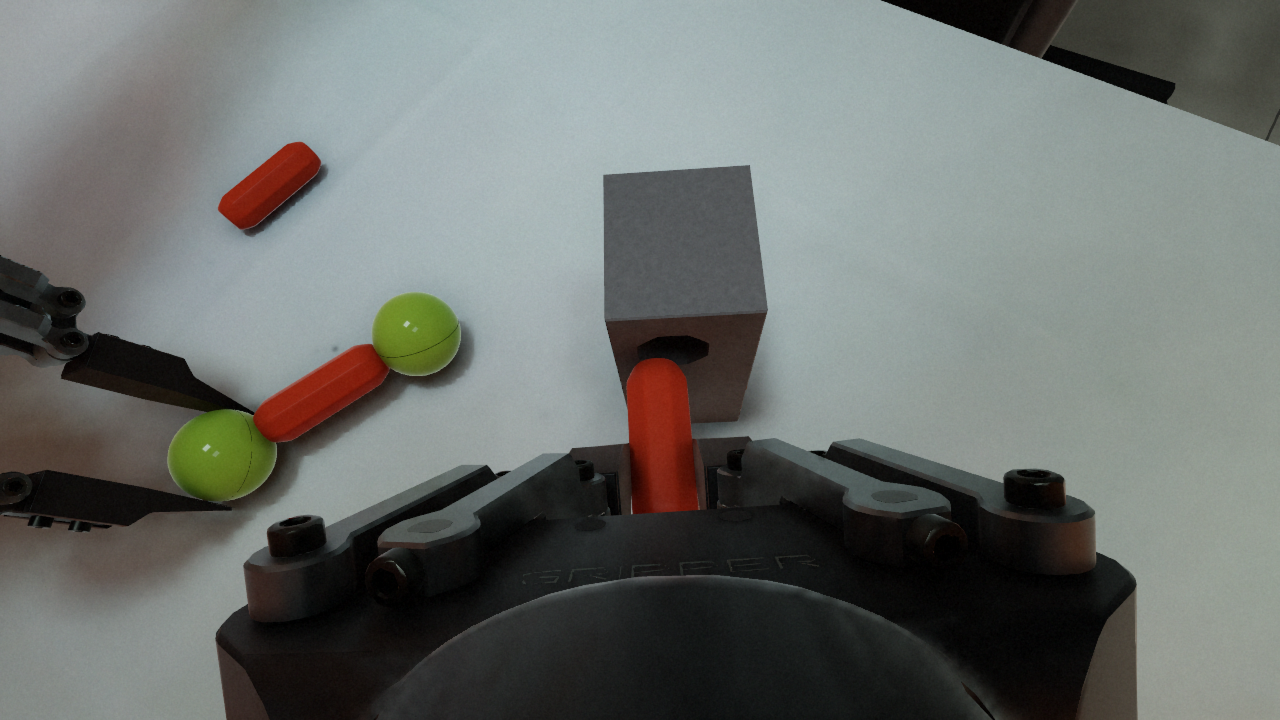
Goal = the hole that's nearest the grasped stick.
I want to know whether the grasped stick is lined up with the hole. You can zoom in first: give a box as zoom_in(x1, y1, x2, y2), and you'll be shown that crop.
zoom_in(510, 270, 790, 550)
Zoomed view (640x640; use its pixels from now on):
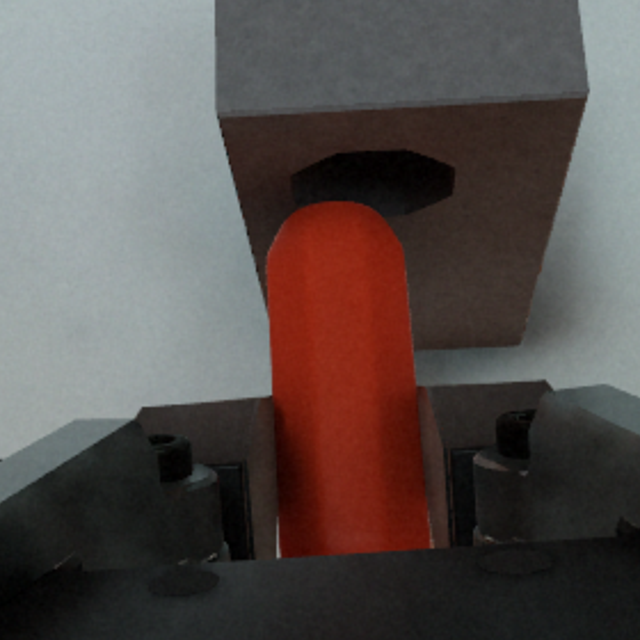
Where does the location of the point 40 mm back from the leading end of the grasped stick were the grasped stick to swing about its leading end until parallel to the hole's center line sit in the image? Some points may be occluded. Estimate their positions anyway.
(345, 527)
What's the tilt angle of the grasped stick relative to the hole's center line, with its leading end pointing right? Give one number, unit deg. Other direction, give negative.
-1.5
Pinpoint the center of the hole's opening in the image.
(372, 185)
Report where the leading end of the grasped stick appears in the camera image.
(332, 220)
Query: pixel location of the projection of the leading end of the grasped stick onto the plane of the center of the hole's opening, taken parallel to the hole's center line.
(331, 198)
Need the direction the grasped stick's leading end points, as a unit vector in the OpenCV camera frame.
[-0.05, -0.89, 0.45]
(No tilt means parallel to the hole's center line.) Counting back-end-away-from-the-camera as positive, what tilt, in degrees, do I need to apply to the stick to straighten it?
3.5 degrees
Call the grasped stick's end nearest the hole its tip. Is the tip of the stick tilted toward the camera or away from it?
away
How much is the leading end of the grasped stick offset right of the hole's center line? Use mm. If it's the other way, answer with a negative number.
-5.4
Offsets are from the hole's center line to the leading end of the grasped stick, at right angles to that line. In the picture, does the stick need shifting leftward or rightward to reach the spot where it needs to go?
It needs shifting rightward.
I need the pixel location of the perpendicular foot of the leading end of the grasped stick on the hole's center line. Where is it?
(373, 208)
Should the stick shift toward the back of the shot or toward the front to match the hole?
Toward the front
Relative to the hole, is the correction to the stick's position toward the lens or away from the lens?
Toward the lens
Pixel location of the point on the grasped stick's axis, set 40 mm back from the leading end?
(353, 522)
